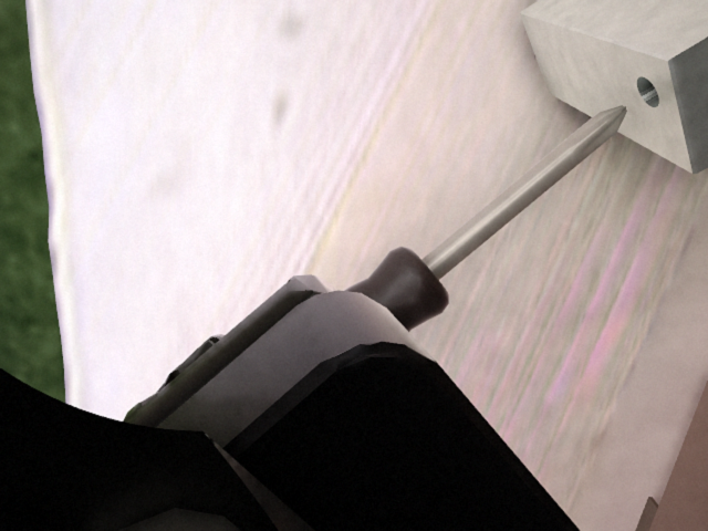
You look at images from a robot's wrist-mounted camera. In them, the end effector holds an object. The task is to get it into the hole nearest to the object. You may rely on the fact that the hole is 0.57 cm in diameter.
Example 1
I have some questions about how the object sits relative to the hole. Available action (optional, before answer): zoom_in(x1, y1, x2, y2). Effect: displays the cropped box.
zoom_in(438, 10, 708, 280)
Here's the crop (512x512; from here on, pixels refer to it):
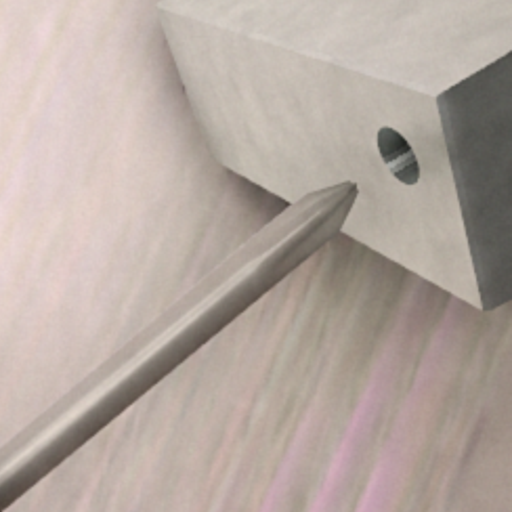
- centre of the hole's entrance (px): (397, 156)
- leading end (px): (355, 184)
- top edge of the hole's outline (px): (381, 127)
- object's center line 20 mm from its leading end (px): (188, 324)
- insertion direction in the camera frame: [0.85, -0.50, -0.15]
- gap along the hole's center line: 2.1 mm
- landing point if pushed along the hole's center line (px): (375, 172)
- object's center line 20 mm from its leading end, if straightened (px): (161, 298)
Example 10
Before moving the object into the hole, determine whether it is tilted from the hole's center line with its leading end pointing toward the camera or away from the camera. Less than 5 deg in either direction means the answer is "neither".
away
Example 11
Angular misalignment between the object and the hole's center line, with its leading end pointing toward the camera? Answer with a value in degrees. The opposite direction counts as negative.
-8
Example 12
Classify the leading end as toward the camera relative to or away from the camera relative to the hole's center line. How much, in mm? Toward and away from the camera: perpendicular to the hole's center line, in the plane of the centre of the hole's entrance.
5.4 mm away
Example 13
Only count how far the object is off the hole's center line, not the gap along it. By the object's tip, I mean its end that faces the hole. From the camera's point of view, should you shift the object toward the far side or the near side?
The near side
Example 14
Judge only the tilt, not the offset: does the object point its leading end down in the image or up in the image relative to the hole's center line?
up
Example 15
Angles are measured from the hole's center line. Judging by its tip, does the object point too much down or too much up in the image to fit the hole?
up
